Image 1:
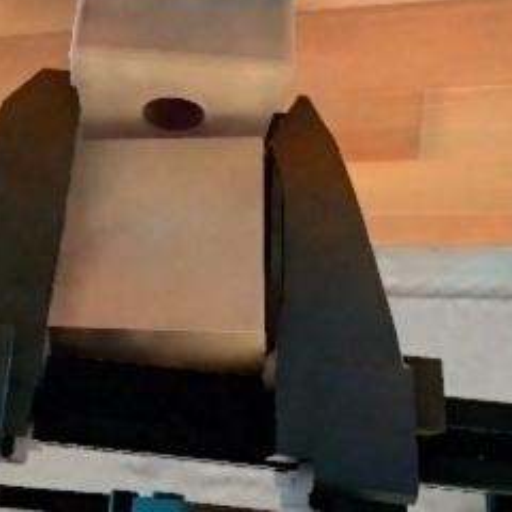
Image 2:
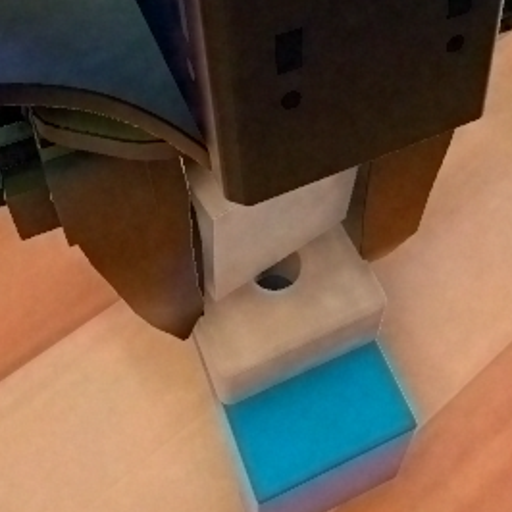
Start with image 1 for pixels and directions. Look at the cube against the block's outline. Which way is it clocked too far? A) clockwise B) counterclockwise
B
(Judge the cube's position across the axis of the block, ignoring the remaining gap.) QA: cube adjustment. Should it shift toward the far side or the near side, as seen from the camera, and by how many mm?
Near side, 11.8 mm
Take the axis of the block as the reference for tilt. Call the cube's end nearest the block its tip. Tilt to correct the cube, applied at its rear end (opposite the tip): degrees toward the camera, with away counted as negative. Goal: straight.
-4°
